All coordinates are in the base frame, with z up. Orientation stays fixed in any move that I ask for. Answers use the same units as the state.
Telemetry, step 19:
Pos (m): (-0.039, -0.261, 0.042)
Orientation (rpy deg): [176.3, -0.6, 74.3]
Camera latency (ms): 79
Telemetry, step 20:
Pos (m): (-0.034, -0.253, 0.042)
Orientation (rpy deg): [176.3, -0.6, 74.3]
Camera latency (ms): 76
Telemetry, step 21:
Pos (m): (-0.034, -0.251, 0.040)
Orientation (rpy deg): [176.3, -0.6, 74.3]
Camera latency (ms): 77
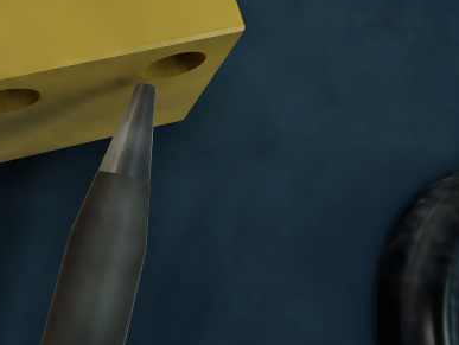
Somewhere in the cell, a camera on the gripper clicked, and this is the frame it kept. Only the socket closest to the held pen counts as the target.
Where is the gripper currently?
(-0.034, -0.251, 0.040)
